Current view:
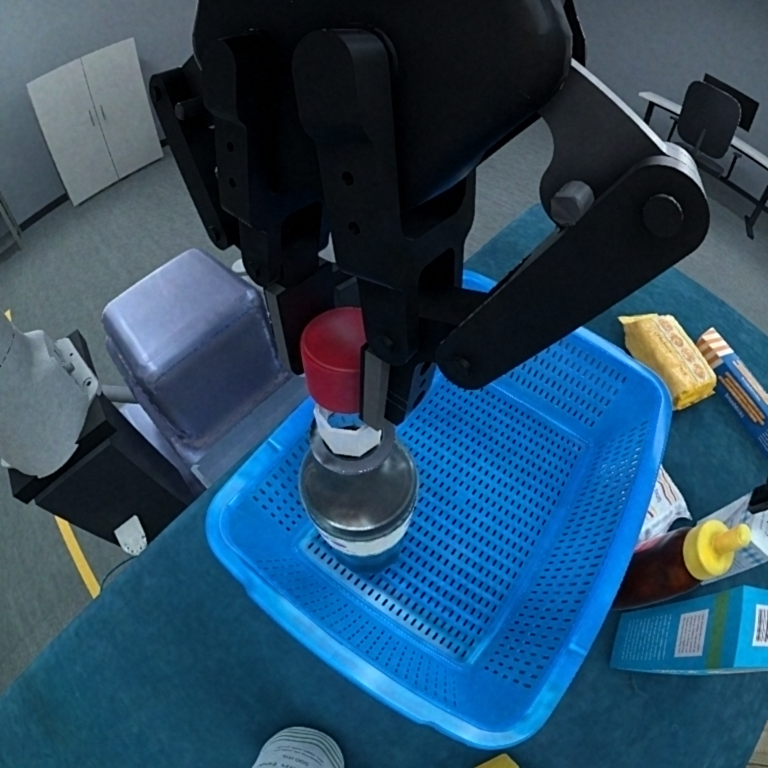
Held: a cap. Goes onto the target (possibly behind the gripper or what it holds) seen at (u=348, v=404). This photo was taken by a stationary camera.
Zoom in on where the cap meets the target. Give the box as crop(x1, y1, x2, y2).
crop(280, 320, 440, 480)
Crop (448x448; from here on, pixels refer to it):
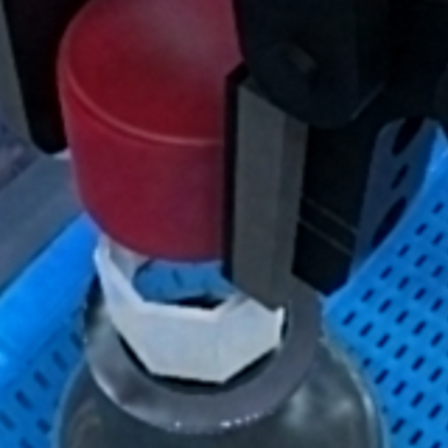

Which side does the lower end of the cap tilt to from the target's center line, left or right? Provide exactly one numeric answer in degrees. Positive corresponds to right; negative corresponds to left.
-3

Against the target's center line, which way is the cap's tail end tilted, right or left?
right

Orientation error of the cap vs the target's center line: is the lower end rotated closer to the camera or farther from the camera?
closer

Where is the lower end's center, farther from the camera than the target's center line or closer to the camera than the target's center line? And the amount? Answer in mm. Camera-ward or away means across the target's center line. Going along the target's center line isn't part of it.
farther, 8.0 mm

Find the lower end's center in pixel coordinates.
(192, 164)

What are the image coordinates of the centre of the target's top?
(192, 235)

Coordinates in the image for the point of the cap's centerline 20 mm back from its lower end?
(189, 50)

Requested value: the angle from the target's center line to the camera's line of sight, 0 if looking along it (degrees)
32 degrees

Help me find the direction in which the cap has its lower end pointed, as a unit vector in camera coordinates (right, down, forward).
[-0.05, 0.62, 0.78]

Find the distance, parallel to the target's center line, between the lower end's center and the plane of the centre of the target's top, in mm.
3.5 mm

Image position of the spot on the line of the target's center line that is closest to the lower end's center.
(190, 220)

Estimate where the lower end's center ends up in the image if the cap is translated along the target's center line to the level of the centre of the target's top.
(194, 181)

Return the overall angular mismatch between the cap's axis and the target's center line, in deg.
4 degrees
